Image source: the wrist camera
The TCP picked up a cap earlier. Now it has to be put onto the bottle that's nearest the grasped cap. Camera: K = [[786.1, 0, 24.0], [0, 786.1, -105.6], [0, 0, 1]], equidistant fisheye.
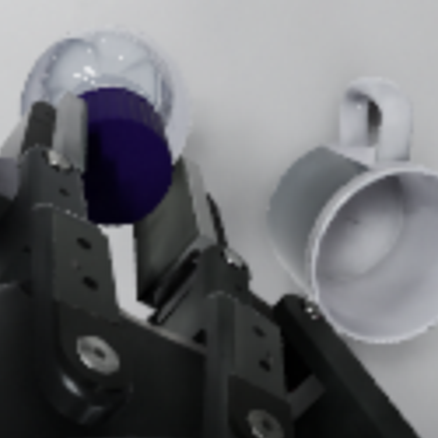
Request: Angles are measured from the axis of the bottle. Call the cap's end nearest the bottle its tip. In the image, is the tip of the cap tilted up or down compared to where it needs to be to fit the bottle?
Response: up
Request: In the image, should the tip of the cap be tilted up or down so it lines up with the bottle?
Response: down
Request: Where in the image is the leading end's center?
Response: (108, 137)
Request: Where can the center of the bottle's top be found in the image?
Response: (107, 124)
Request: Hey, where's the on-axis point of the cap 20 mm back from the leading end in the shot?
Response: (112, 166)
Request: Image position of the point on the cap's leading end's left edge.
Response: (51, 137)
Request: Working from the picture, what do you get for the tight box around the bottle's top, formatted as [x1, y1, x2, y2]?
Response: [57, 74, 157, 173]
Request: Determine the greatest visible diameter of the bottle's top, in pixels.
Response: 101 px
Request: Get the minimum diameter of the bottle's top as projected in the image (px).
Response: 96 px
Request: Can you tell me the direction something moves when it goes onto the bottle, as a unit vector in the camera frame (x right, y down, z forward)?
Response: [0.09, 0.17, 0.98]
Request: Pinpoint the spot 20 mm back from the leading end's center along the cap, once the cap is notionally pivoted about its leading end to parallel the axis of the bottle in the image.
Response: (109, 147)
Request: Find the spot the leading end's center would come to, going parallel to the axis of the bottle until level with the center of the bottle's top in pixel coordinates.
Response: (106, 122)
